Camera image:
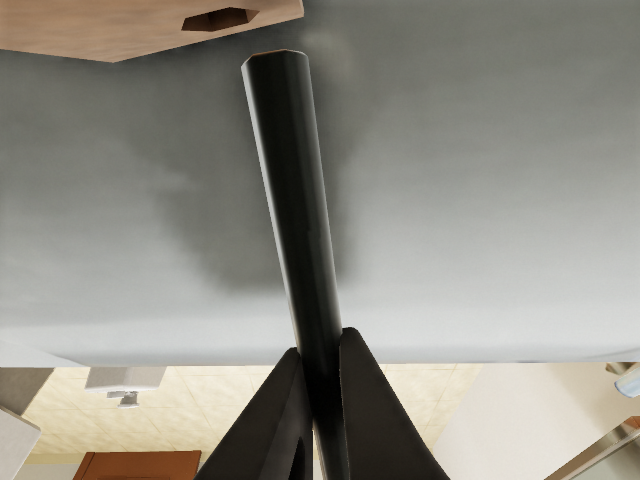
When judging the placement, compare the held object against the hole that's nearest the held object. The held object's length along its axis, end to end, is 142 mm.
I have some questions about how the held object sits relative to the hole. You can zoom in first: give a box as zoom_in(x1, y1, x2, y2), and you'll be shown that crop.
zoom_in(60, 0, 420, 360)
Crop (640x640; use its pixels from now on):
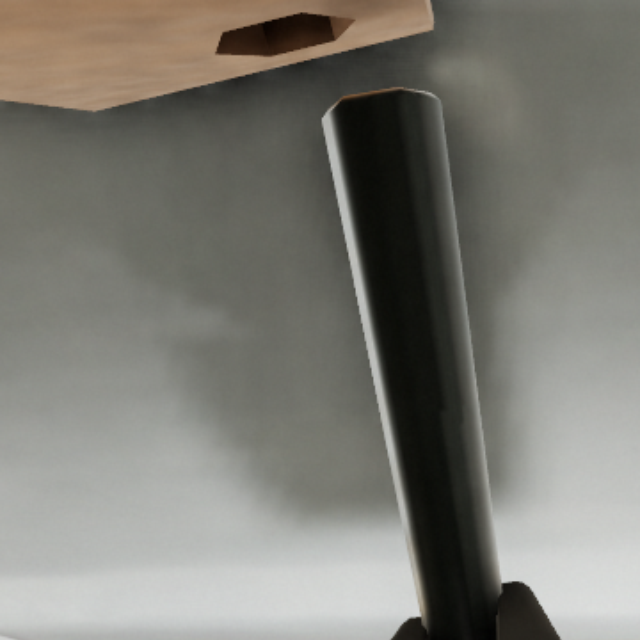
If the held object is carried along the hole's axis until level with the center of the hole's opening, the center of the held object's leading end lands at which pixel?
[358, 6]
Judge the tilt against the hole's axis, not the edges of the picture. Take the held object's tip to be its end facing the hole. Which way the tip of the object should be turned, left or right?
It should be turned to the left.
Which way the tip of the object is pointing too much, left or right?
It points too much to the right.
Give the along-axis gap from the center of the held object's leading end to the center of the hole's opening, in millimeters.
5.7 mm
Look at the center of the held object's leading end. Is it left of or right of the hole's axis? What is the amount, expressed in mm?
right, 5.7 mm
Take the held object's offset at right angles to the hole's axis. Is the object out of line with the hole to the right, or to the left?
right
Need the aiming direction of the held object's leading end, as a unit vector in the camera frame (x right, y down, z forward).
[-0.13, -0.92, -0.37]
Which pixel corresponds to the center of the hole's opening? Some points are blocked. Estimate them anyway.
[284, 37]
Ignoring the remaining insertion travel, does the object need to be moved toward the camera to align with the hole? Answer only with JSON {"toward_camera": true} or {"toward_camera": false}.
{"toward_camera": false}
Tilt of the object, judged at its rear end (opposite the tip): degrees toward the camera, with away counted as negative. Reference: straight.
4°
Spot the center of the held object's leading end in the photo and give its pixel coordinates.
[379, 100]
